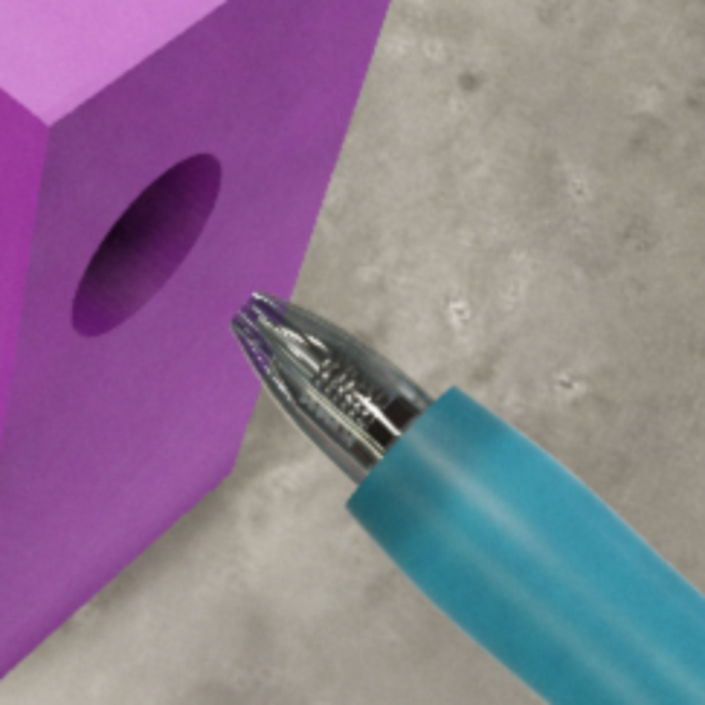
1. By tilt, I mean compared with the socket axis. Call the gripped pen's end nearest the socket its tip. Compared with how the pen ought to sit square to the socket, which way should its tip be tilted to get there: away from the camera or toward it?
Away from the camera
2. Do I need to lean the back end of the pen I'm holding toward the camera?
Yes.
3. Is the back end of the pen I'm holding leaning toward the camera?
No.
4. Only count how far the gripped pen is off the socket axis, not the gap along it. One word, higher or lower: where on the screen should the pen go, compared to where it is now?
lower
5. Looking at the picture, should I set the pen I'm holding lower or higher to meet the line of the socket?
lower
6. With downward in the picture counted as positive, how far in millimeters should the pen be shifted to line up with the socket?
+1 mm
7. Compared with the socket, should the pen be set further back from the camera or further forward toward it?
Further back
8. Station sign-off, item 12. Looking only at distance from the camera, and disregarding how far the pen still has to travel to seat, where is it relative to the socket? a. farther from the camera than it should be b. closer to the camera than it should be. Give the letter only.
b
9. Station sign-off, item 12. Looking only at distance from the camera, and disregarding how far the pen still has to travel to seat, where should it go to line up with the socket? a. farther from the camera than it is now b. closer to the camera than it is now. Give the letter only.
a
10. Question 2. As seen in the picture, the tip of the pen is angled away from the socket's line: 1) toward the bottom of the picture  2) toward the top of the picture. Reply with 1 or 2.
2
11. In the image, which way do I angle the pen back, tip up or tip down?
Tip down
